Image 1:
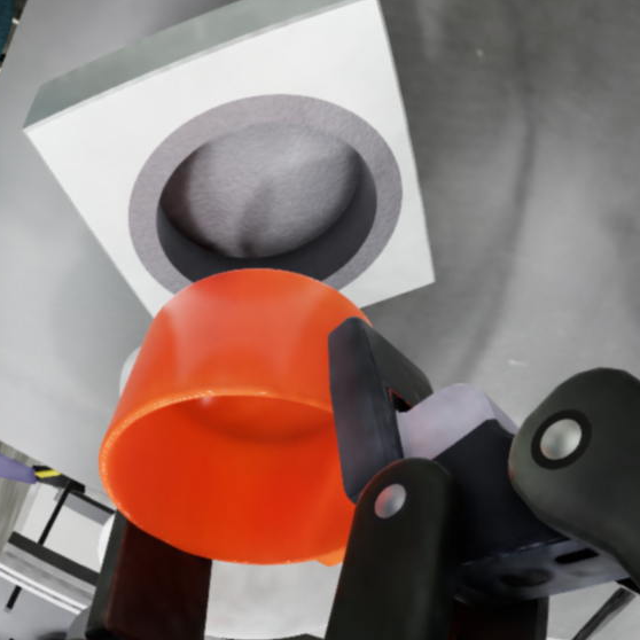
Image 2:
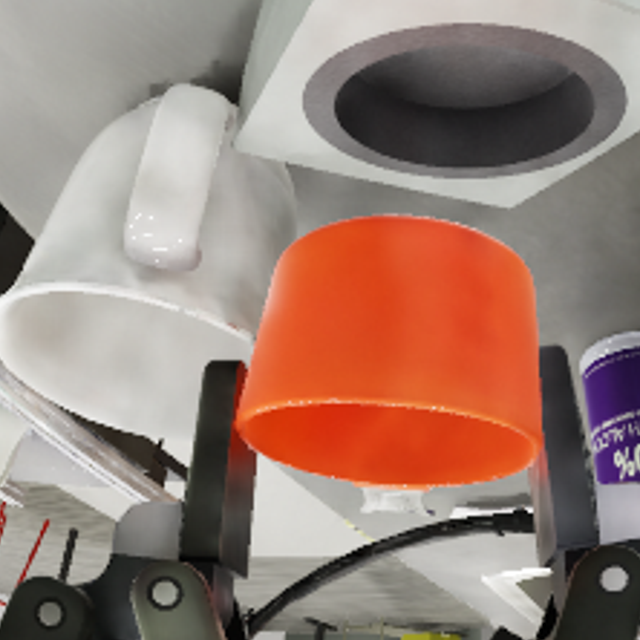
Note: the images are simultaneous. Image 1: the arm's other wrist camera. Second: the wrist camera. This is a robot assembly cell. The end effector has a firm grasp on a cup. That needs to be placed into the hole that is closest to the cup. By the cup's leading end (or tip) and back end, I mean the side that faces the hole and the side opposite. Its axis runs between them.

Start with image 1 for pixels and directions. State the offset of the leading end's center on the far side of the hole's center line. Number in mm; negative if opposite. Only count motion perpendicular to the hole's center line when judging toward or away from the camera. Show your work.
Image 1: leading end at [262, 360], hole at [269, 220]
Image 2: leading end at [404, 281], hole at [464, 116]
Let g be the gap along the axis, d the offset away from image 1's camera, and s the offset to the right in image 1
s ≈ -8.0 mm
In image 1 it looks 29.0 mm out along the axis: 0.64 g + 0.77 d + 0.03 s = 29.0
In image 2 it looks 32.5 mm out along the axis: 0.89 g + 0.36 d + 0.29 s = 32.5
Solving: g = 35.8 mm, d = 8.2 mm
=> 8.2
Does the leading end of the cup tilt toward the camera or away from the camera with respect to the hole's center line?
Away
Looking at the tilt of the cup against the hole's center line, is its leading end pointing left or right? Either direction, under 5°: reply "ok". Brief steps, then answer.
Leading end at [262, 360]
30 mm back along its center line: [252, 472]
If it were straight, that would be at [284, 486]
The difference has a component of 26.9 px left
At about 5.52 px/mm, that's 26.9 / 5.52 = 4.9 mm
Its back end leans asin(4.9 / 30) = 9° that way, so its leading end points right
=> Right
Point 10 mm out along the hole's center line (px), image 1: [275, 246]
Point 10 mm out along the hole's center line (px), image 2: [464, 159]
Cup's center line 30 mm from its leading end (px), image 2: [390, 425]
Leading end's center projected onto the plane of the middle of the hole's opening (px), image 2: [412, 119]
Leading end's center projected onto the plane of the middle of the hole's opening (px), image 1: [243, 250]
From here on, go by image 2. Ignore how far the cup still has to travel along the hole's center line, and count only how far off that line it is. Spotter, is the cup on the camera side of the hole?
No
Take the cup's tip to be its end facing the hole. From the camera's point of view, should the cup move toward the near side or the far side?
Toward the near side.
